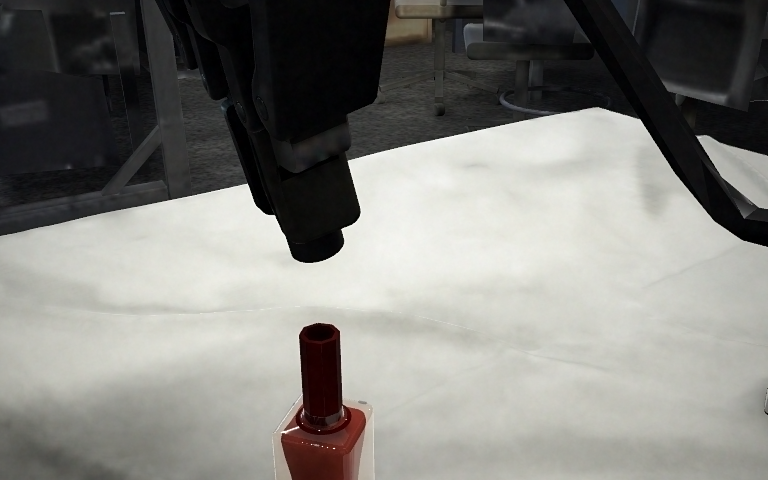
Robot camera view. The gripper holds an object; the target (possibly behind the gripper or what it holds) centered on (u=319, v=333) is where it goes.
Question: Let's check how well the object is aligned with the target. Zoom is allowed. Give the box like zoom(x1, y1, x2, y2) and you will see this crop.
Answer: zoom(190, 180, 380, 370)
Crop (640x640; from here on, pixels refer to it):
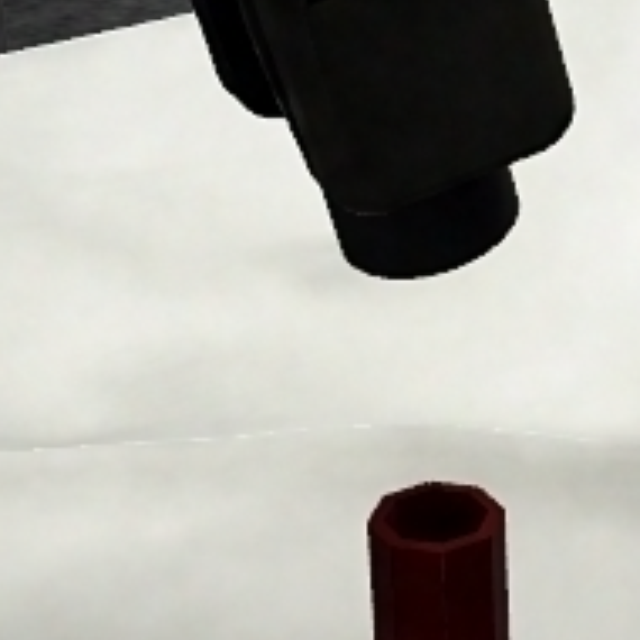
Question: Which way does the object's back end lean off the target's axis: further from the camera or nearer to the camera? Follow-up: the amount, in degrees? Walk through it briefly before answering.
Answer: If it were straight, the object would be seen about 65° from end-on
It's seen about 58° from end-on
Its back end leans 65 - 58 = 7° nearer to the camera, so its leading end points further from the camera
=> nearer, 7°
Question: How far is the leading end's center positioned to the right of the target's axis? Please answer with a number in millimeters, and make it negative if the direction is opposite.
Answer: 0.8
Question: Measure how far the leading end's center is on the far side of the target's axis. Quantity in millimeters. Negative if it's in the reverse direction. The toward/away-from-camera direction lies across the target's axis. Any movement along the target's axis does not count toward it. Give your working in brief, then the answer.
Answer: Leading end at (431, 226), target at (436, 515)
Gap along the axis ≈ 25.6 mm
Pushed straight on, it lands at (442, 470)
Its miss has a component of 44.9 px further from the camera
Scale that way ≈ 5.46 px/mm
Offset = 44.9 / 5.46 = 8.2 mm
=> 8.2
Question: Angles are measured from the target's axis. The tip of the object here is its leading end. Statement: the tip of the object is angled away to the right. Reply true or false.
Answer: true
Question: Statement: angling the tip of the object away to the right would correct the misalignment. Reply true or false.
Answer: false
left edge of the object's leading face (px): (341, 247)
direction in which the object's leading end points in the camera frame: [0.20, 0.82, 0.53]
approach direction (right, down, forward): [0.01, 0.91, 0.42]
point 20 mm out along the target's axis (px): (426, 322)
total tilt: 14°
